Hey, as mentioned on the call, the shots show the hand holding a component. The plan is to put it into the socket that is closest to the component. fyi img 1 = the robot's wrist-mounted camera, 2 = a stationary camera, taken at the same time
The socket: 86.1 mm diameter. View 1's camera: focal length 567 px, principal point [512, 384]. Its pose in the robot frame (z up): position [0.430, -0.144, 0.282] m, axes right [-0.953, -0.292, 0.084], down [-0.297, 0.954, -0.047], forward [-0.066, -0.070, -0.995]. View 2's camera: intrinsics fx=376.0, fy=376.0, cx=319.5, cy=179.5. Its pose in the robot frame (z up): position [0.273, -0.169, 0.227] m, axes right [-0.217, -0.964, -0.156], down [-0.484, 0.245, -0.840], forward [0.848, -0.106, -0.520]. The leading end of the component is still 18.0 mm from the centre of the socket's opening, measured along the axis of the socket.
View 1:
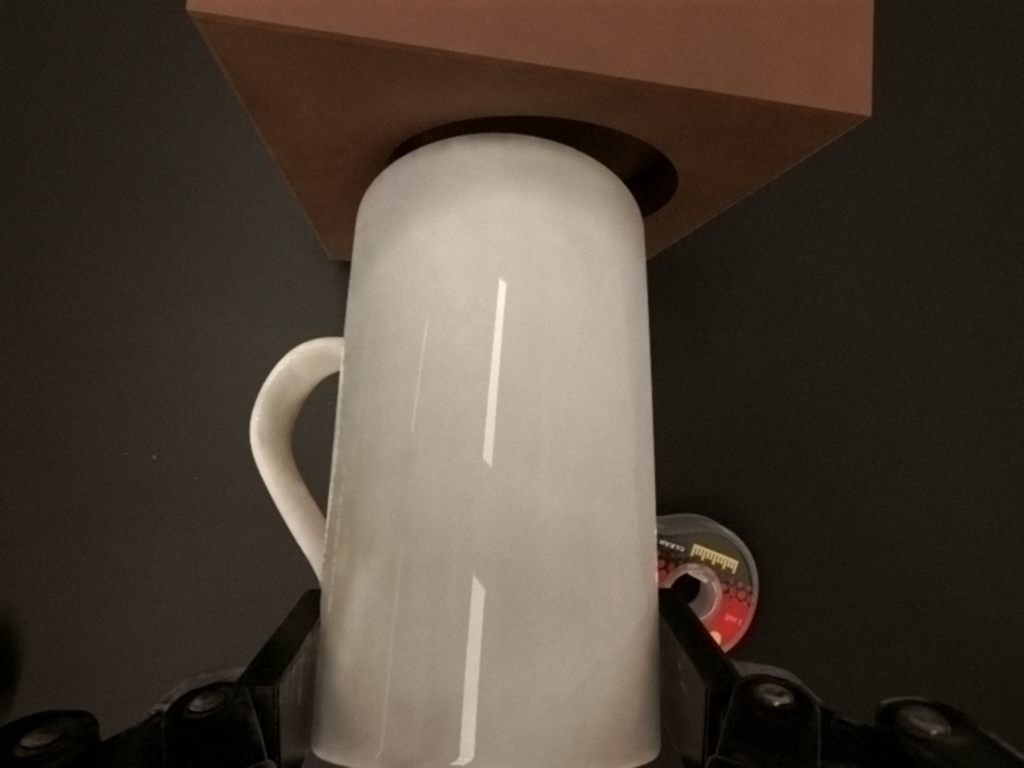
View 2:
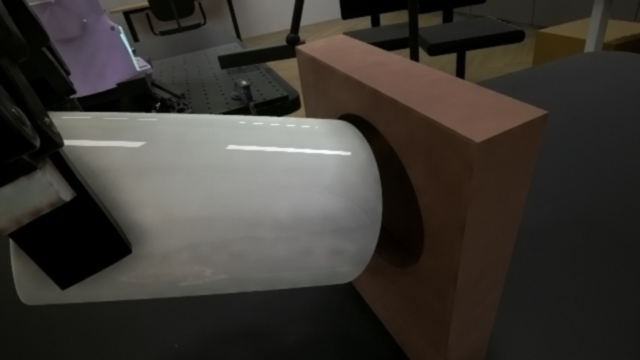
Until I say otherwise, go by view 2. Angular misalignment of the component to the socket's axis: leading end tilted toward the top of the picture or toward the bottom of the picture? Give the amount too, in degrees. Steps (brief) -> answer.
Leading end at [332, 200]
50 mm back along its center line: [240, 202]
If it were straight, that would be at [243, 239]
The difference has a component of 33.1 px toward the top of the picture
At about 2.1 px/mm, that's 33.1 / 2.1 = 15.8 mm
Its back end leans asin(15.8 / 50) = 18° that way, so its leading end points toward the bottom of the picture
Final answer: Down, 18°

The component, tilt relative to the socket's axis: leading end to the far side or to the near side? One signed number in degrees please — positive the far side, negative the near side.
15

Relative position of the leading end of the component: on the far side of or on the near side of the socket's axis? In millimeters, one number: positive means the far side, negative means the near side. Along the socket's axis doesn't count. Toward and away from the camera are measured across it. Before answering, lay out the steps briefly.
View 2: leading end at [332, 200], socket at [369, 192]
View 1: leading end at [500, 248], socket at [530, 190]
Let g be the gap along the axis, d the offset away from view 2's camera, and s the offset downward in view 2
s ≈ -3.8 mm
In view 2 it looks 19.4 mm out along the axis: 0.91 g + 0.41 d = 19.4
In view 1 it looks -8.2 mm across the axis (right is positive): -0.85 d + 0.53 s = -8.2
Solving: g = 18.0 mm, d = 7.3 mm
Final answer: 7.3

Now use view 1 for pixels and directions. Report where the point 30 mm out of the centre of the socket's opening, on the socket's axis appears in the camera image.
[525, 288]

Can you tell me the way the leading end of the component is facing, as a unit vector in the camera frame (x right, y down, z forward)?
[0.01, -0.90, 0.45]

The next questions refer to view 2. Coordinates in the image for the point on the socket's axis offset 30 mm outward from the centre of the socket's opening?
[319, 214]

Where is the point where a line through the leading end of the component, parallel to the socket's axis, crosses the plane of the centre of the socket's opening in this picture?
[361, 188]

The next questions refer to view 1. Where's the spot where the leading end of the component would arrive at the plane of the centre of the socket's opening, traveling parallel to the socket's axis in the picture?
[503, 190]
